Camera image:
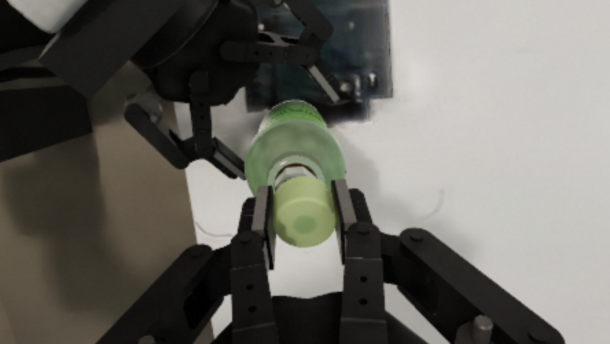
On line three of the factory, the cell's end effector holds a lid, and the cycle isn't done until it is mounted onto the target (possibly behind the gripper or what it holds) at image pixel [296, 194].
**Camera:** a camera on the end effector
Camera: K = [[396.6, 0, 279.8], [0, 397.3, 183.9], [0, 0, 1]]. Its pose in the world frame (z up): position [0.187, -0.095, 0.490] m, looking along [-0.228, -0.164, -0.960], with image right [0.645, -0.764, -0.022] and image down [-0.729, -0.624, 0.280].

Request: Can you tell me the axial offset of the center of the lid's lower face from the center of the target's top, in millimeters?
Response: 13.8 mm
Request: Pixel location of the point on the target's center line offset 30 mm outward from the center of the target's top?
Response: [297, 215]
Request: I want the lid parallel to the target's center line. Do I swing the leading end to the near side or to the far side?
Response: Far side
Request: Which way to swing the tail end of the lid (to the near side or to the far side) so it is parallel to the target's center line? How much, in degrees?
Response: Near side, 16 degrees
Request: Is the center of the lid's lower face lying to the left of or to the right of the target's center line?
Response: Right
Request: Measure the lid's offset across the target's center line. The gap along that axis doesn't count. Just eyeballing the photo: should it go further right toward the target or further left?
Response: It should go further left.
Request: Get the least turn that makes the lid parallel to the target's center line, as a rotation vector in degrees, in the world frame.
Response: [-11, 12, 0]
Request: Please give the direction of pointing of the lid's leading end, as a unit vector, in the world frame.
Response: [0.20, 0.19, -0.96]
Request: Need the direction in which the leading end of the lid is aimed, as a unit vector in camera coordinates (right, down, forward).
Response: [0.01, -0.53, 0.85]
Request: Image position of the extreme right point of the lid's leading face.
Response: [333, 199]
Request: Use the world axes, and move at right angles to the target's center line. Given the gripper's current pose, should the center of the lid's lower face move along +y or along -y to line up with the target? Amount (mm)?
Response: +y, 1.7 mm
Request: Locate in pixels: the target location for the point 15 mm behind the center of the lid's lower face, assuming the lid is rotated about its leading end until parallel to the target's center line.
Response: [304, 212]
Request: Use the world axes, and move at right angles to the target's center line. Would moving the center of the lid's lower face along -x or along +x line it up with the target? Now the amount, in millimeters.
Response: -x, 2.5 mm
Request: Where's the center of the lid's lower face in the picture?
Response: [303, 201]
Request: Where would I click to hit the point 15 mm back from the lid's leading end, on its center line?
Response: [304, 220]
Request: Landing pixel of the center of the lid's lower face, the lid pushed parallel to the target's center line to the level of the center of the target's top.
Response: [302, 193]
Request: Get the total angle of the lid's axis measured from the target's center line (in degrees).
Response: 16 degrees
